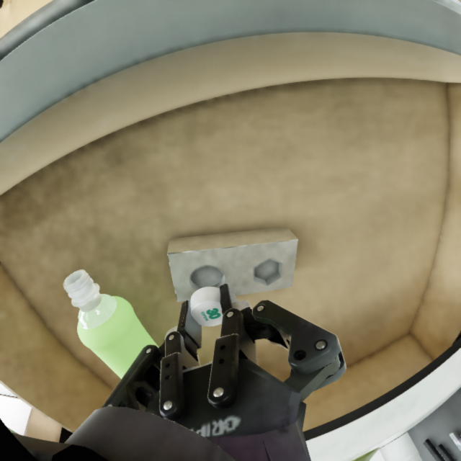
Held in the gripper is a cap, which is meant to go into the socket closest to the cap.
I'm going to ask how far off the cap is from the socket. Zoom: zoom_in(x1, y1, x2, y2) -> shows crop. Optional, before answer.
zoom_in(150, 260, 250, 360)
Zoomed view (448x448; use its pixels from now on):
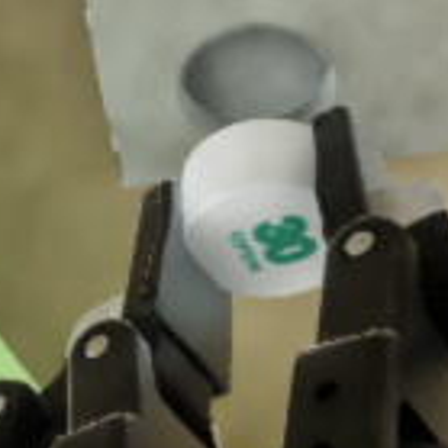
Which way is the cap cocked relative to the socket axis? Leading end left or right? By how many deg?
0 degrees
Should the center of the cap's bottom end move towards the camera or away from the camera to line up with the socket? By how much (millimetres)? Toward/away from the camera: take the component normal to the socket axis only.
4.0 mm towards
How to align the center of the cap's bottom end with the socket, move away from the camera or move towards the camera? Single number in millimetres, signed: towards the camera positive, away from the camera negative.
4.0
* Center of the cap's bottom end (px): (265, 180)
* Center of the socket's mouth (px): (256, 89)
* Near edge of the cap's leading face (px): (257, 118)
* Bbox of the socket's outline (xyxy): [176, 23, 335, 150]
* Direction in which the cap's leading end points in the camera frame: [-0.15, -0.45, 0.88]
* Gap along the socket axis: 22.3 mm
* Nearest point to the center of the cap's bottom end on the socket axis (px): (265, 163)
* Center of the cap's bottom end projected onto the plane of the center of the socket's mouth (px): (256, 105)
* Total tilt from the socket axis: 2 degrees
